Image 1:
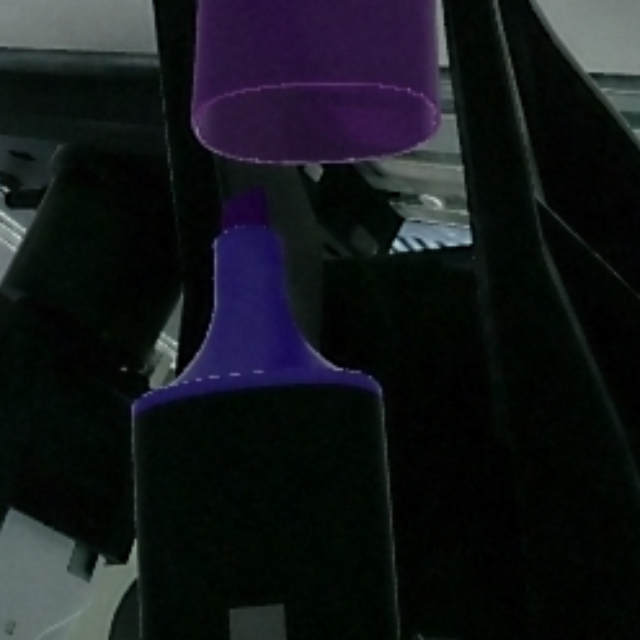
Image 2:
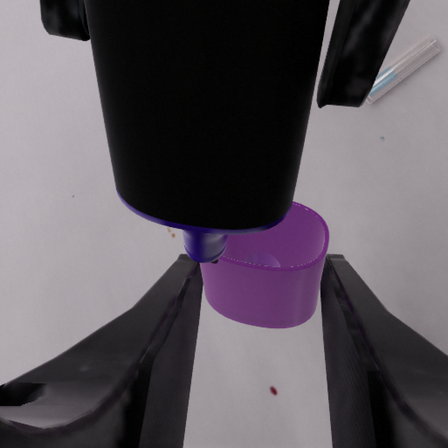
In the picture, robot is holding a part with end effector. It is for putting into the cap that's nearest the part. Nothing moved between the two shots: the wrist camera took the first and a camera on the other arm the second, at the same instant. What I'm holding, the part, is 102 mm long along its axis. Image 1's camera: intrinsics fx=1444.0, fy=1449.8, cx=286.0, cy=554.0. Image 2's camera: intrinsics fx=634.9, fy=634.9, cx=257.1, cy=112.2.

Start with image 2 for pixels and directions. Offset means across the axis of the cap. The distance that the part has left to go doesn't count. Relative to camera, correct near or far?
Far

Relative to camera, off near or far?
Near

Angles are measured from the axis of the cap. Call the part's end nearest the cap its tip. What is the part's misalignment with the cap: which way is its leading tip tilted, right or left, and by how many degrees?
Left, 4 degrees

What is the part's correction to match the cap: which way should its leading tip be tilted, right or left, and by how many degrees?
Right, 4 degrees

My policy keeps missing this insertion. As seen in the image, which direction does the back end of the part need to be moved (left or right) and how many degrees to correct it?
Left, 4 degrees

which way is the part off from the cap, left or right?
left

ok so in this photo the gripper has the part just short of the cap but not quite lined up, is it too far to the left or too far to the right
too far to the left
